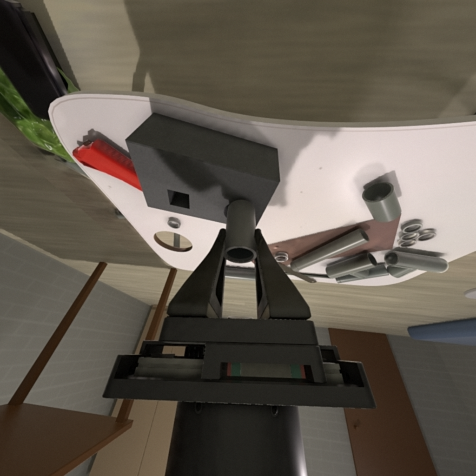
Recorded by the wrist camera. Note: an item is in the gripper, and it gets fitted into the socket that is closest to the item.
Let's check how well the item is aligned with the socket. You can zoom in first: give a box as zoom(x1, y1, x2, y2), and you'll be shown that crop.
zoom(180, 160, 290, 270)
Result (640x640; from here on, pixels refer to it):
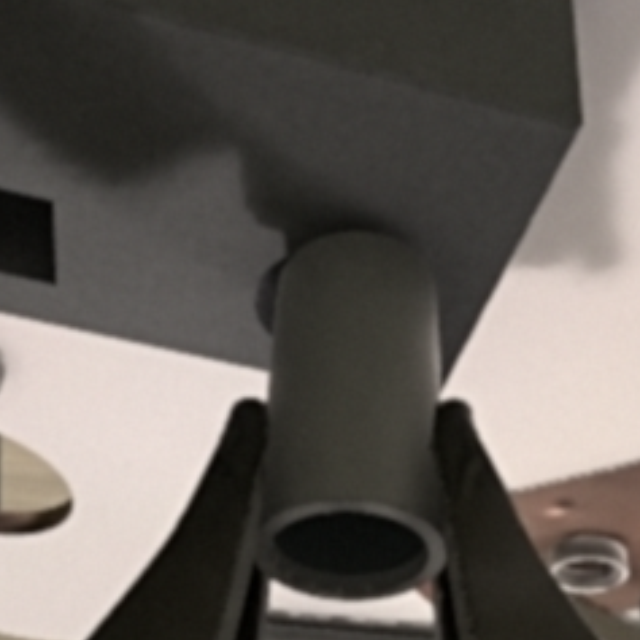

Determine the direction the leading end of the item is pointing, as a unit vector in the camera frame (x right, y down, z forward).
[0.03, -0.80, 0.60]

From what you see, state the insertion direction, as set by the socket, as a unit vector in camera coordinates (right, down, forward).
[0.10, -0.82, 0.57]

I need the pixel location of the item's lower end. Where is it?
(356, 292)

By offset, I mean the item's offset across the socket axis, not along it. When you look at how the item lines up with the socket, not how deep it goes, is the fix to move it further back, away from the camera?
Yes

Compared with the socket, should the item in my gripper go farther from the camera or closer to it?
It should go farther from the camera.

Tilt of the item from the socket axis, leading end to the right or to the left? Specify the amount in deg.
3° left

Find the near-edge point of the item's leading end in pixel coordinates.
(365, 230)

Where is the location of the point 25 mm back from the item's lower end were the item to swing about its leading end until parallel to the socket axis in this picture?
(342, 413)

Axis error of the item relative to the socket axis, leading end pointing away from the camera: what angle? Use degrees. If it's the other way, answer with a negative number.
+3

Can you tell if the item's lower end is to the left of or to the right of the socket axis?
right

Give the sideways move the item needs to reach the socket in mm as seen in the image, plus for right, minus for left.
-3.5 mm

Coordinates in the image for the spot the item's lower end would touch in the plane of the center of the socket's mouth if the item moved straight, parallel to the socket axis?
(358, 277)

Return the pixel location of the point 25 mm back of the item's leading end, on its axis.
(353, 409)

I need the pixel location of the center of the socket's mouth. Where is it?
(333, 309)
